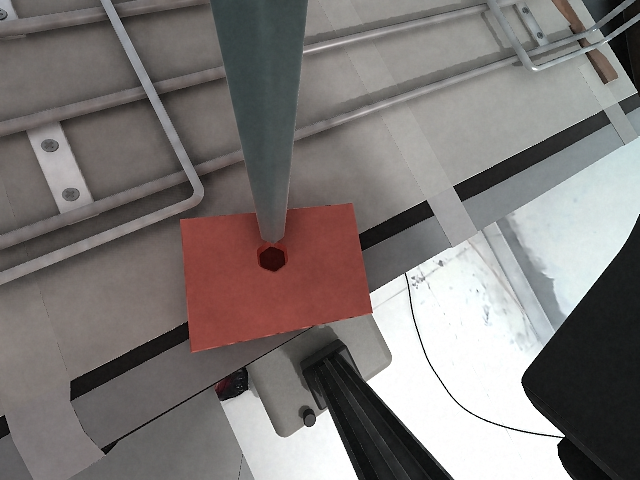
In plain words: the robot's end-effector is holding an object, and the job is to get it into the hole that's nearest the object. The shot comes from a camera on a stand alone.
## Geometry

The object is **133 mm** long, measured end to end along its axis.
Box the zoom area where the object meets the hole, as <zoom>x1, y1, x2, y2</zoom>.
<zoom>200, 190, 320, 310</zoom>
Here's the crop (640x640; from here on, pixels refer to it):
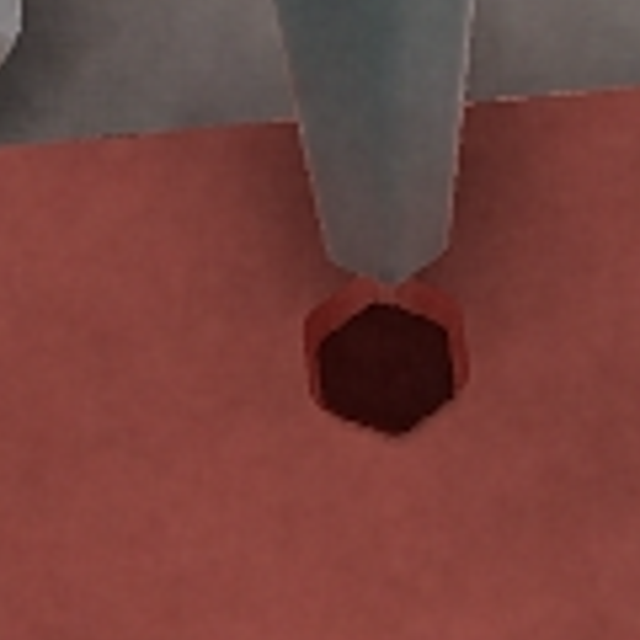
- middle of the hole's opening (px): (387, 351)
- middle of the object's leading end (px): (385, 224)
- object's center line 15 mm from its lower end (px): (380, 136)
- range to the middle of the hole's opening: 8.5 cm
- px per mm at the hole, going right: 14.8
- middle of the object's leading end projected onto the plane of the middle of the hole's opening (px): (385, 237)
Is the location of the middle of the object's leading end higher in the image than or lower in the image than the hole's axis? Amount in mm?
8.0 mm higher
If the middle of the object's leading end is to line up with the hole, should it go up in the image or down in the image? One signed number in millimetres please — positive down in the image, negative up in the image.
8.0
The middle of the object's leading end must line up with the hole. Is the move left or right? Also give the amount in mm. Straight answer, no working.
0.4 mm right
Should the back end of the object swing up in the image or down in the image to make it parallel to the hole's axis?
down
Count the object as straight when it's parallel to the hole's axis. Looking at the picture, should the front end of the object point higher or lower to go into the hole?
higher
